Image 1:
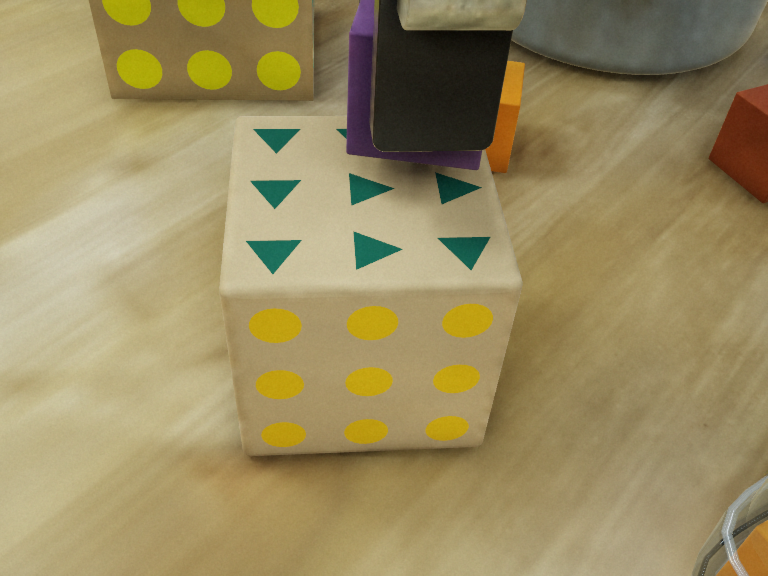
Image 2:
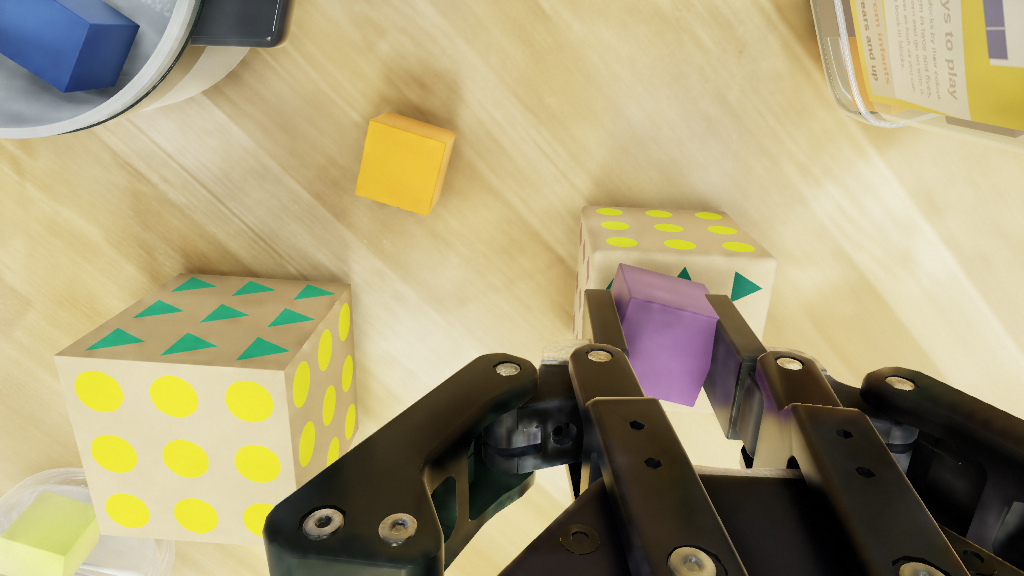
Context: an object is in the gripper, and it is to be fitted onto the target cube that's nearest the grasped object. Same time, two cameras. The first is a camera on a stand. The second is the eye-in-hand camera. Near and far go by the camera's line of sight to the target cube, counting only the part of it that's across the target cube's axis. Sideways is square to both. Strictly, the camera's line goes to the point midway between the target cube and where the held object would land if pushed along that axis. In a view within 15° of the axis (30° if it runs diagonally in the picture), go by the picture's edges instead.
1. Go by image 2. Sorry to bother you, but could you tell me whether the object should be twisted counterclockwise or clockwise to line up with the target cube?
Counterclockwise

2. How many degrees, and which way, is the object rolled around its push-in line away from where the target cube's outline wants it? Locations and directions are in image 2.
12° clockwise.

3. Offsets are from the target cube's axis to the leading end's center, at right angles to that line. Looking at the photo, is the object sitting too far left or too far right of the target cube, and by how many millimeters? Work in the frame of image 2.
Too far left, 4 mm

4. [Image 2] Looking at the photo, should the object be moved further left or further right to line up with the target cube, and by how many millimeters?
Further right, 4 mm

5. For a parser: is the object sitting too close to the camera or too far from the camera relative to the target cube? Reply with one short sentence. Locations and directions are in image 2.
It is too close to the camera.

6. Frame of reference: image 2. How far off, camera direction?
15 mm too close to the camera.
